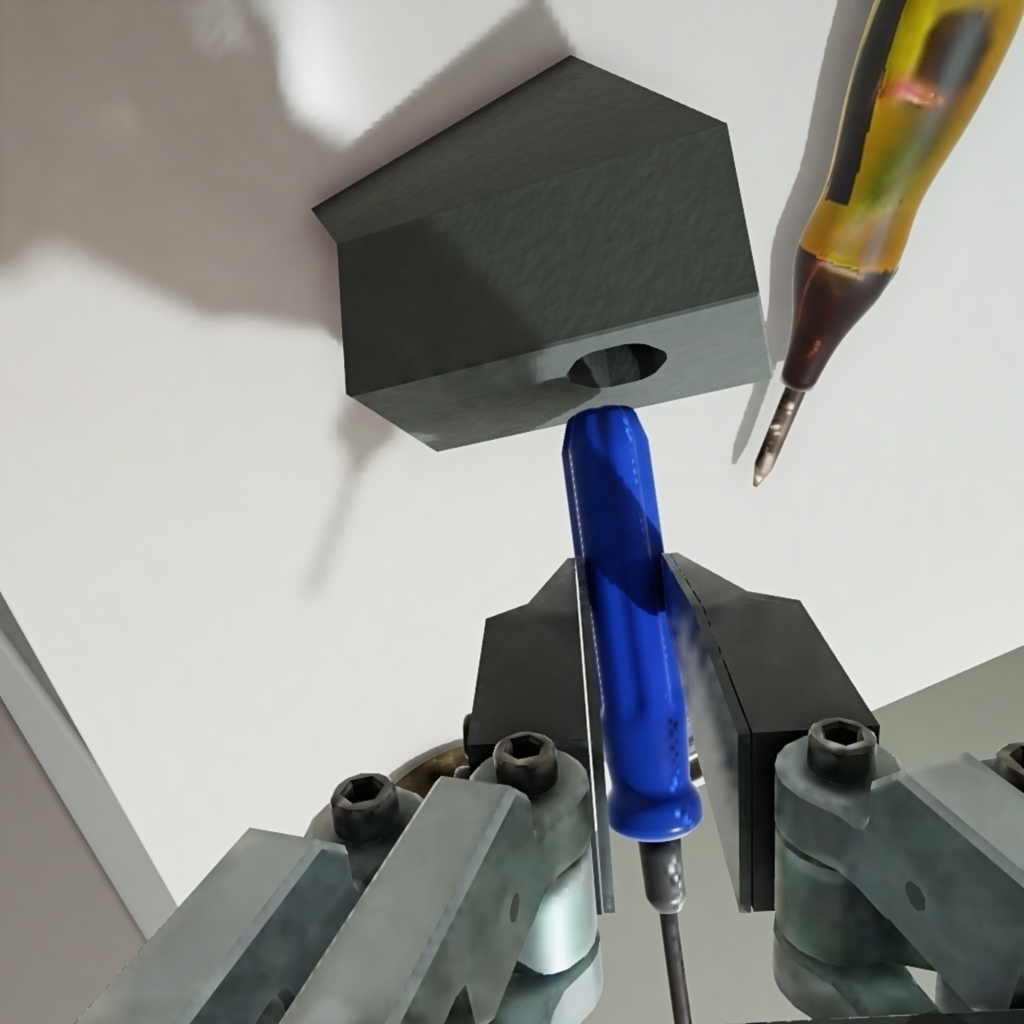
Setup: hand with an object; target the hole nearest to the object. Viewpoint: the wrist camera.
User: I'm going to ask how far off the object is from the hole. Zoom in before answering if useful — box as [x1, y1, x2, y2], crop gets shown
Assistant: [420, 300, 830, 710]
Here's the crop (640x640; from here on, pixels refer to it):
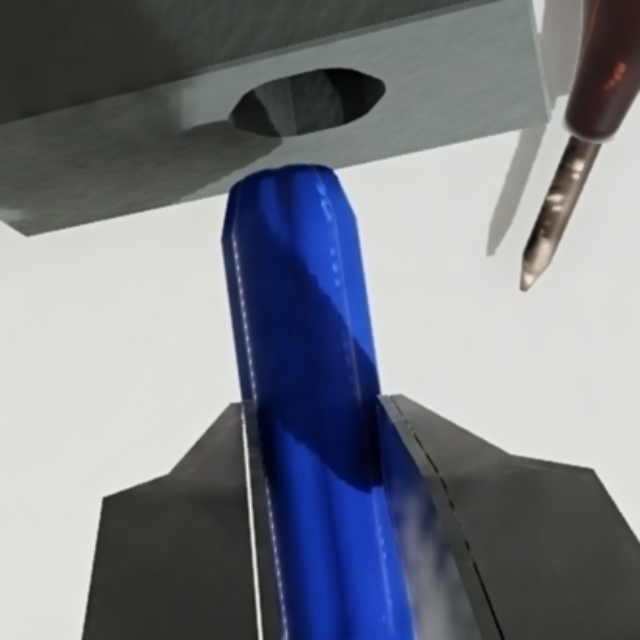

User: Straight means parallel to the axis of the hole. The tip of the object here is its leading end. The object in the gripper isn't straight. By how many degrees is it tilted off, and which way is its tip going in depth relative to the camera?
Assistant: 11°, tip toward the camera

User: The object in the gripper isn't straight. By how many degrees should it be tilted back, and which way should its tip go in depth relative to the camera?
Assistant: 11°, tip away from the camera

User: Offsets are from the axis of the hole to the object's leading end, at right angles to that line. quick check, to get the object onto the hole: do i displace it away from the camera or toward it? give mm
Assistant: toward the camera, 2.7 mm

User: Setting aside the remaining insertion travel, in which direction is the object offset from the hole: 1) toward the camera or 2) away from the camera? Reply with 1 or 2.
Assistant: 2

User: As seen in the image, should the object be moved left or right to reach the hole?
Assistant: Right

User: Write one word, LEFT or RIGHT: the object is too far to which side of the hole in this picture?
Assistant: LEFT

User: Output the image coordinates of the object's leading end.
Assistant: [281, 171]

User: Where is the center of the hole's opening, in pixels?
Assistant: [306, 104]

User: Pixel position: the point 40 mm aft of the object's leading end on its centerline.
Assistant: [333, 558]

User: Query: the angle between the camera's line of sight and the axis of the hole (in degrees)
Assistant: 67°

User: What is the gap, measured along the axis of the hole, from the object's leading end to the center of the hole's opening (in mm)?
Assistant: 5.7 mm

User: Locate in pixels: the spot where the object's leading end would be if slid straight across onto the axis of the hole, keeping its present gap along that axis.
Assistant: [314, 156]

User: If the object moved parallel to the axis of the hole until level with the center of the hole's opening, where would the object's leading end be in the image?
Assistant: [274, 119]

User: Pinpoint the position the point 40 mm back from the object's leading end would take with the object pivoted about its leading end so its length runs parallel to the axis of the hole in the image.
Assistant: [334, 560]

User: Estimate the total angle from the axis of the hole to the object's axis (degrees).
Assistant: 11°
